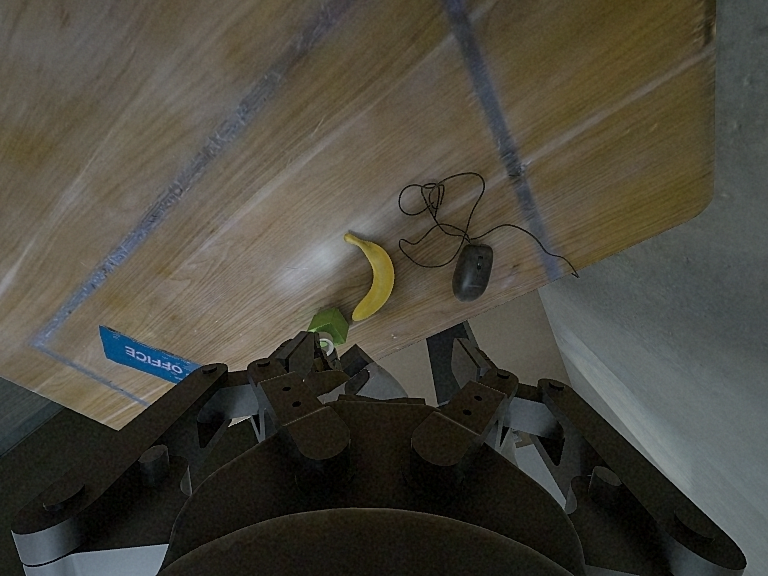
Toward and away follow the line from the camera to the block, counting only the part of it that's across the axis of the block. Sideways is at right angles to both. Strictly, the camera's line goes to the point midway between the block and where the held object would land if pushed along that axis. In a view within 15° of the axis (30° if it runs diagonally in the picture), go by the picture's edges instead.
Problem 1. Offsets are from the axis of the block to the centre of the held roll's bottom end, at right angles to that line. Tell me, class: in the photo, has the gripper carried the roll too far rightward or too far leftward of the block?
It has carried it too far leftward.
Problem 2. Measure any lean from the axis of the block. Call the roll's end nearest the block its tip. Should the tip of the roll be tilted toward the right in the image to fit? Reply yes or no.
yes
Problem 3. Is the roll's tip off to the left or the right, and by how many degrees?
The left, 13°
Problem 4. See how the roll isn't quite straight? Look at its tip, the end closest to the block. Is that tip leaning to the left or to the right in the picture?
Left
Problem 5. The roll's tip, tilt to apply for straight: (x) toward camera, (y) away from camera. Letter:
x
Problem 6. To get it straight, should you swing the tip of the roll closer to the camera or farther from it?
closer
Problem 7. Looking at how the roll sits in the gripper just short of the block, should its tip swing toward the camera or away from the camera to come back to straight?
Its tip should swing 15° toward the camera.
